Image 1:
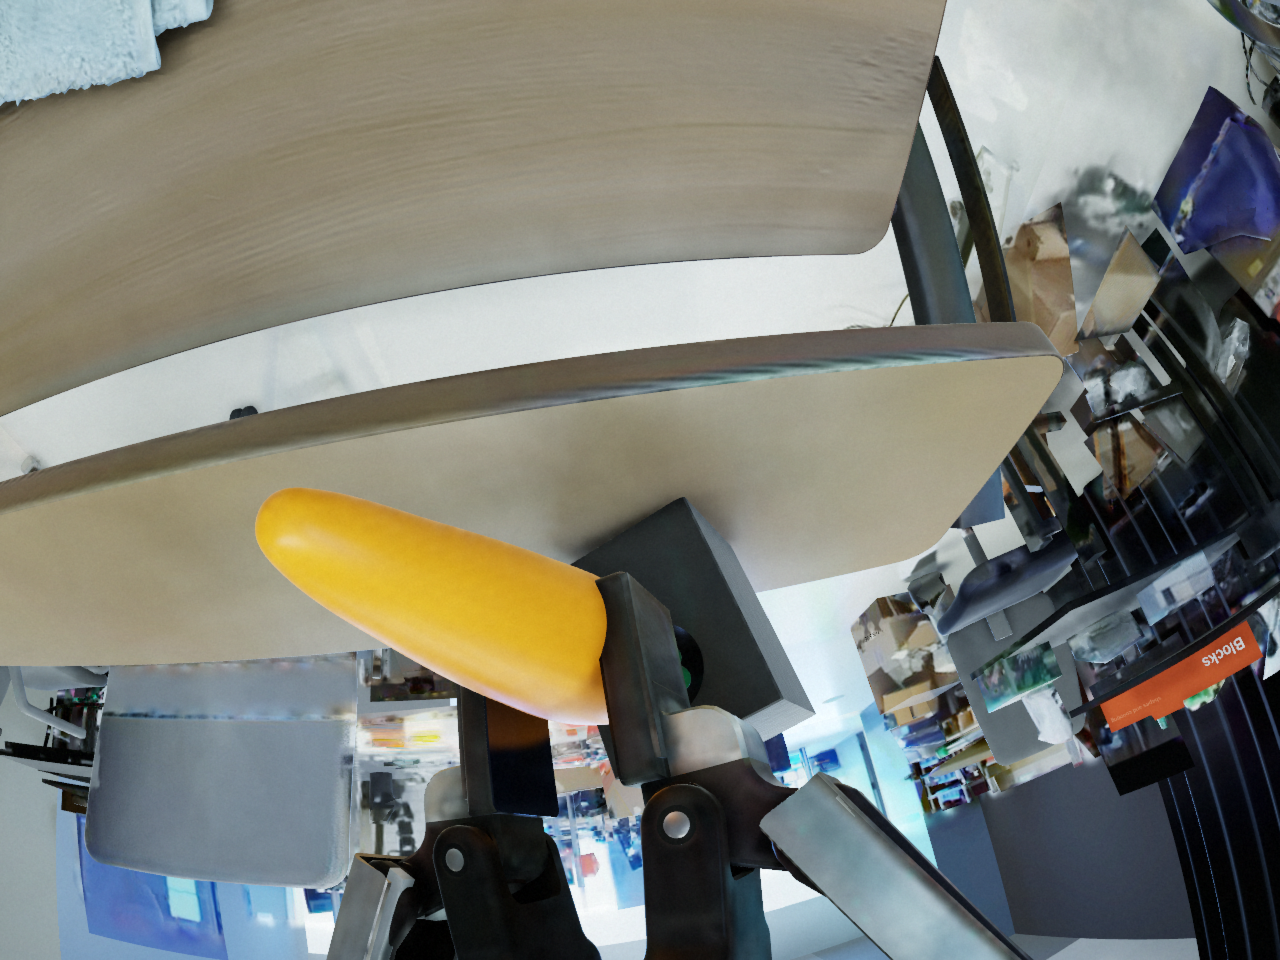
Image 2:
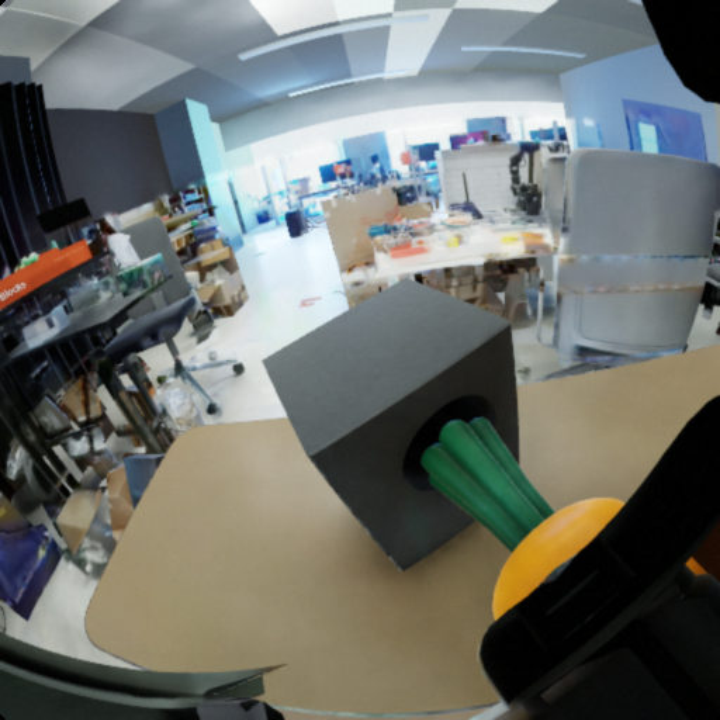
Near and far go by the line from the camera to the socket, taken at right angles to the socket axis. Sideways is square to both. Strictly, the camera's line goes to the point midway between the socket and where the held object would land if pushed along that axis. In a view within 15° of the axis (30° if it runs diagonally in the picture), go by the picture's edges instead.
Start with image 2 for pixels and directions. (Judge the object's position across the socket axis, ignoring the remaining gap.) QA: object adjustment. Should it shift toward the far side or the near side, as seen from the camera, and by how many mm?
Far side, 3.4 mm

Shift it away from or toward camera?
Away

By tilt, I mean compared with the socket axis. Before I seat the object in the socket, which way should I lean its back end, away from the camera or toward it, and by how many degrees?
Away from the camera, by 7 degrees.

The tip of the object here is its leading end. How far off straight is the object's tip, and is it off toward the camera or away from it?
7°, away from the camera

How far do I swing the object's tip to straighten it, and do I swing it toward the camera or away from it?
7°, toward the camera
